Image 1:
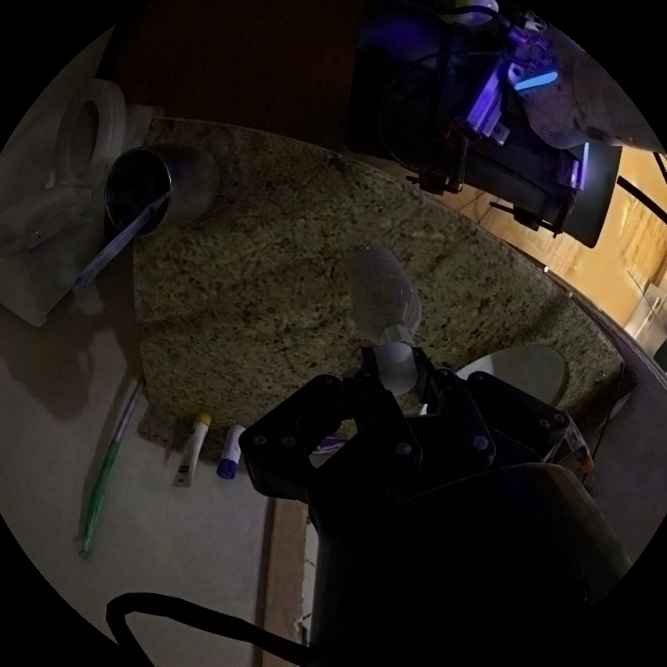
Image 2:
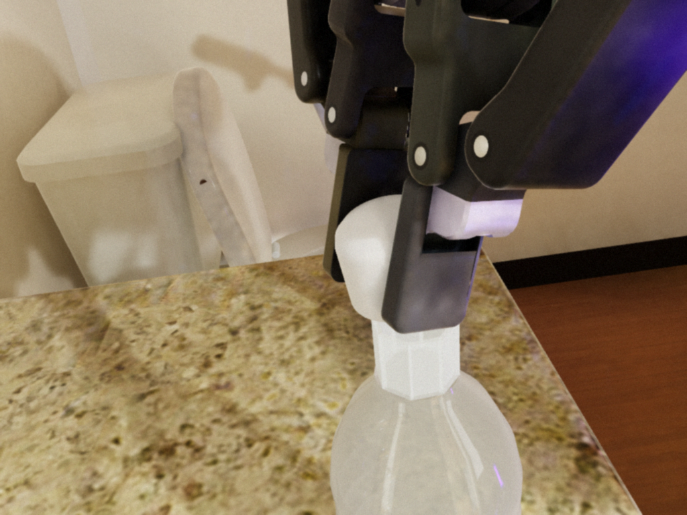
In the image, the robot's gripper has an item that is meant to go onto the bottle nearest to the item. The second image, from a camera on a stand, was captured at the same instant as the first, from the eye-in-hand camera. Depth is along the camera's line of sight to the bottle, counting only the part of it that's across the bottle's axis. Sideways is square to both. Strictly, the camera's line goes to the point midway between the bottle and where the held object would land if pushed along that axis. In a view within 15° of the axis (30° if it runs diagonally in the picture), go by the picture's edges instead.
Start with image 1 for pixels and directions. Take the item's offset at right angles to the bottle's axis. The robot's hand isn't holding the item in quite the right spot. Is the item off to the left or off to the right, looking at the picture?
It's off to the left.

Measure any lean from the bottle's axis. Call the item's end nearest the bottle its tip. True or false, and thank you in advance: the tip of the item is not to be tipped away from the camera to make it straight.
False

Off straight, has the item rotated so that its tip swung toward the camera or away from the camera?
Toward the camera

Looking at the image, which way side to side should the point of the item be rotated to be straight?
Left

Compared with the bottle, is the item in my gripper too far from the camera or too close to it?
It's too close to the camera.

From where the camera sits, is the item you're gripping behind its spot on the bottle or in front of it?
In front
